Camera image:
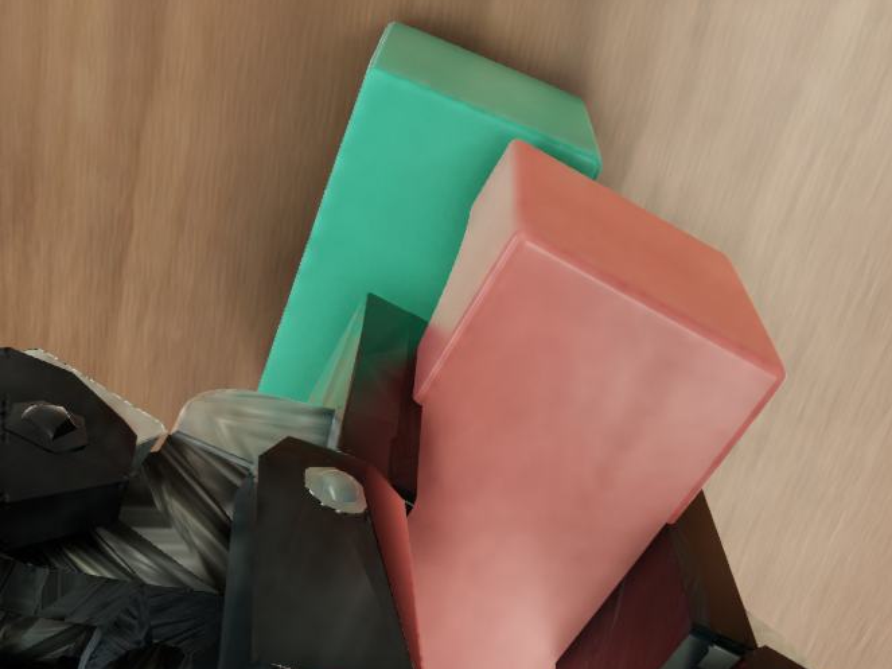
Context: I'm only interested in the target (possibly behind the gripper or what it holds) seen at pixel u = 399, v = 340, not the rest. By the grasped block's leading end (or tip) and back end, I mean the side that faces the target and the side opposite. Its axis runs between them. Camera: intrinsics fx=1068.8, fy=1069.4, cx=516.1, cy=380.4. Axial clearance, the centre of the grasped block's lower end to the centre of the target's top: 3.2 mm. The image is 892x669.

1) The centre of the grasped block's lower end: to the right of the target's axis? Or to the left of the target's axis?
Right

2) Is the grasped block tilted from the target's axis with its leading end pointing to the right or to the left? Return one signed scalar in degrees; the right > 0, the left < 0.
0

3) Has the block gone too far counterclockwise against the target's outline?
No

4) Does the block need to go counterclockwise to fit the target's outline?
Yes

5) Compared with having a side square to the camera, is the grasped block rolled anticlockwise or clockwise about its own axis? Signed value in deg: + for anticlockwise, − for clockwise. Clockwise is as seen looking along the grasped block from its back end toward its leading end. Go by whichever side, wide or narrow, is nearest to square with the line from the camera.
-30

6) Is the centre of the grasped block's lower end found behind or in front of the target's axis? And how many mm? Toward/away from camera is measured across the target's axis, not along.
6 mm behind

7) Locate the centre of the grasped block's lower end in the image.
[493, 399]

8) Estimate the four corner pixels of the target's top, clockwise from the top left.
[364, 64], [608, 162], [427, 555], [220, 492]

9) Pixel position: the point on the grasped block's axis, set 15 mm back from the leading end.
[494, 467]

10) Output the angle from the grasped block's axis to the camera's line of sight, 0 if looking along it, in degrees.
30

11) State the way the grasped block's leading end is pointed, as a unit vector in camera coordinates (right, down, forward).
[-0.02, -0.48, 0.87]

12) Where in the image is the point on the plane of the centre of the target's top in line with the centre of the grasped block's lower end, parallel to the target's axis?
[493, 386]
